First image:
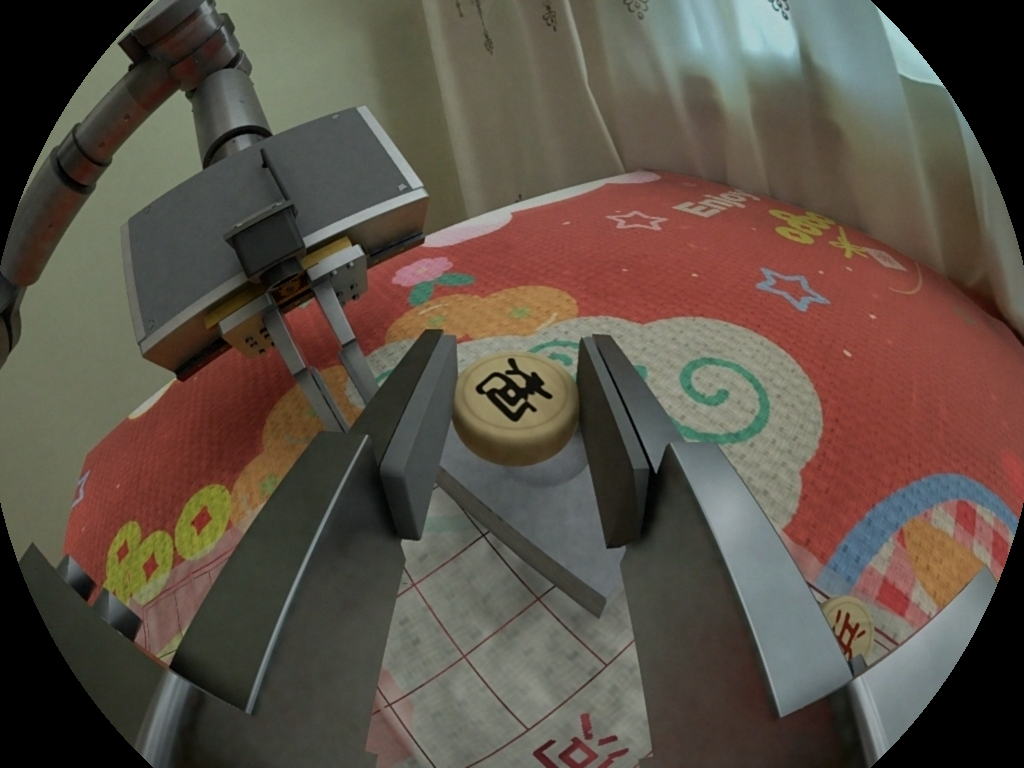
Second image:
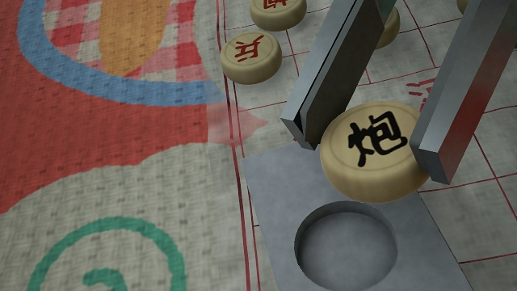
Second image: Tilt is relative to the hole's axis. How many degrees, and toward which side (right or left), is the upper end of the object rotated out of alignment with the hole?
7° to the left

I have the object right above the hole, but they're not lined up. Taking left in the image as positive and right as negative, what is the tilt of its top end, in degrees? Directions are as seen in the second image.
7°

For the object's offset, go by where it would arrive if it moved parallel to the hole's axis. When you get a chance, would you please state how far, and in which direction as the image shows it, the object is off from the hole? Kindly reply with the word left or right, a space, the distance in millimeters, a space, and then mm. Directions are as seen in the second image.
right 11 mm

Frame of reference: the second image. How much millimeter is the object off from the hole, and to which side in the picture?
11 mm to the right

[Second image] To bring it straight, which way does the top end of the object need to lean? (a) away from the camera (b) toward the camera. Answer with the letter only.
b

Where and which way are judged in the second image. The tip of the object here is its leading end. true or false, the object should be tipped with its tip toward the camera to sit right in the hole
false

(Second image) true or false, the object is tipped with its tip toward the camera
true

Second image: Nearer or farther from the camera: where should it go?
nearer

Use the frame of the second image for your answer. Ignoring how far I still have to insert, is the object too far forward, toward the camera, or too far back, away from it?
It's too far back.
